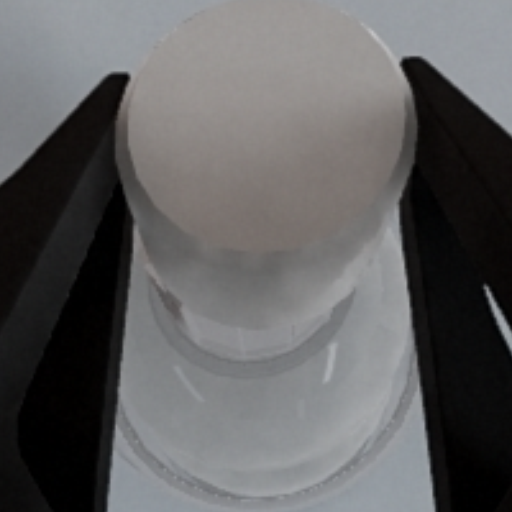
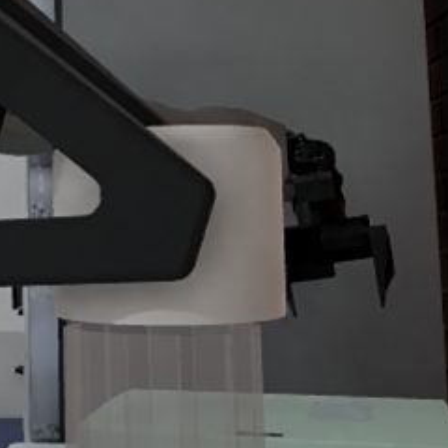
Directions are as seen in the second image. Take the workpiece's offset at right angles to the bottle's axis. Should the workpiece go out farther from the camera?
Yes
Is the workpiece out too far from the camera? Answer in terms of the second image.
No
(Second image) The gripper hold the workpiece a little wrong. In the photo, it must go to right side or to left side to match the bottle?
Left side
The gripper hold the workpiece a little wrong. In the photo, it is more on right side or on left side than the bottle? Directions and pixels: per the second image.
Right side
